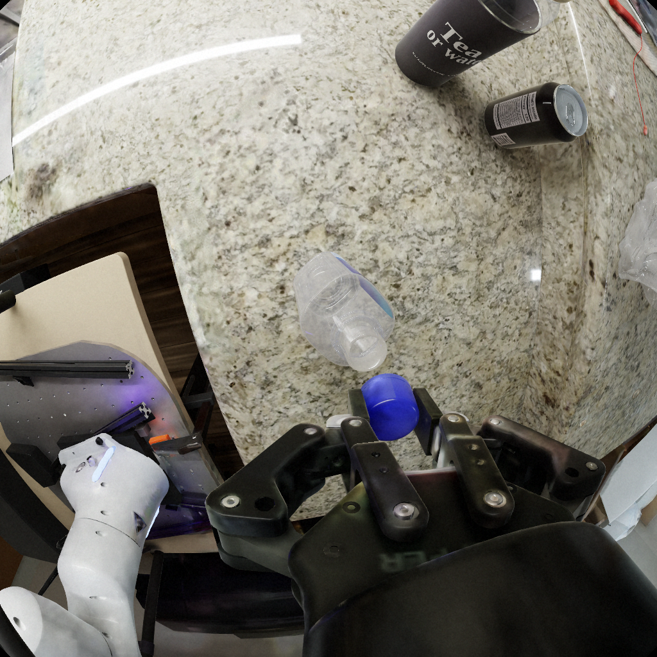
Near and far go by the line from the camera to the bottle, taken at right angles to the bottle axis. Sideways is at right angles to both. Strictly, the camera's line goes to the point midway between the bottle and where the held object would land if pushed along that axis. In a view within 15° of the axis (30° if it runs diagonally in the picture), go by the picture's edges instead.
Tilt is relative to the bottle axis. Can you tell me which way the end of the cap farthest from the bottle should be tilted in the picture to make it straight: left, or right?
Right
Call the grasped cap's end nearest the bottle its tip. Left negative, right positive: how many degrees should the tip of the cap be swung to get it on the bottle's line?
-8°
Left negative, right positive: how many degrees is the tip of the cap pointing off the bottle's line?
8°
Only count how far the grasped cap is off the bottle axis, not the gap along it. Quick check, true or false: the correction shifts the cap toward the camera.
True
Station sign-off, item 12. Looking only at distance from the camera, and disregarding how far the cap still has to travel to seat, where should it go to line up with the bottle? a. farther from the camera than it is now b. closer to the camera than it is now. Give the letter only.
b
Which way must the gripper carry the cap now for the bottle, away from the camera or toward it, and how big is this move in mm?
Toward the camera, 18.7 mm.
